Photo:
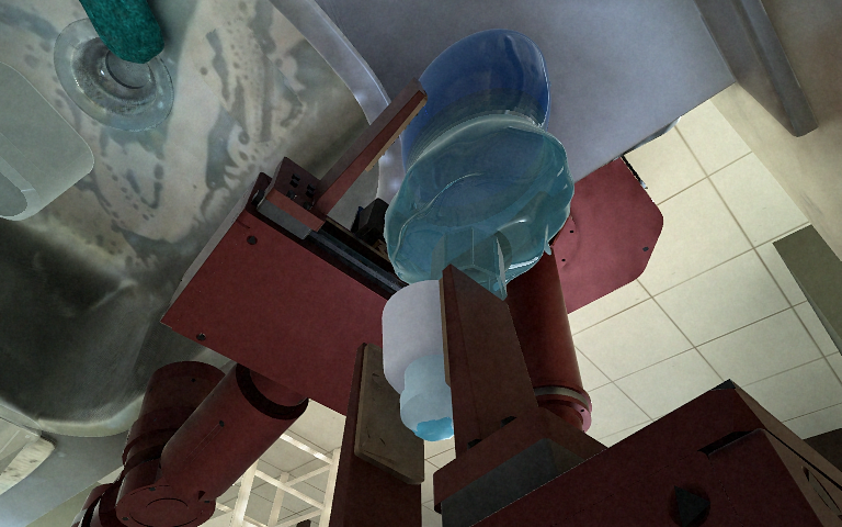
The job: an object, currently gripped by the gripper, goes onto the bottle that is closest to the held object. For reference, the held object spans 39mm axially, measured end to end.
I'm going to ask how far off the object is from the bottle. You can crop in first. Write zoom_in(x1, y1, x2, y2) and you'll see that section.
zoom_in(290, 220, 540, 470)
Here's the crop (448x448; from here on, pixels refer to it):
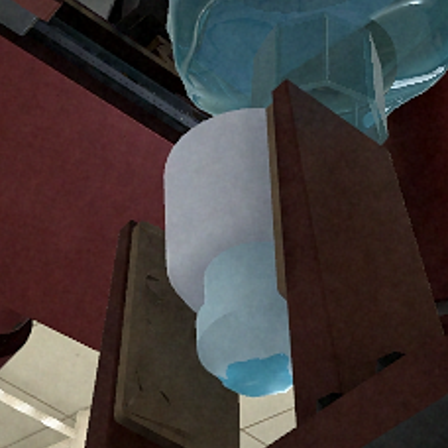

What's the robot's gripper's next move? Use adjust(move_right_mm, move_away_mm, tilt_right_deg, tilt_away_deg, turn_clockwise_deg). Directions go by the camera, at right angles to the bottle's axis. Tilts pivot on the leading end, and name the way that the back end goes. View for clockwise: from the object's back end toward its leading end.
adjust(11.9, 0.5, -7, 2, 0)

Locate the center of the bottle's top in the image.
(318,131)

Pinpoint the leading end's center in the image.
(252,174)

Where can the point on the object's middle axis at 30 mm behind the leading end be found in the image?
(268,314)

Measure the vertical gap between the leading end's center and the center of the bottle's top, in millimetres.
11.8 mm

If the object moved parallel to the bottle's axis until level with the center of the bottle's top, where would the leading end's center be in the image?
(254,128)
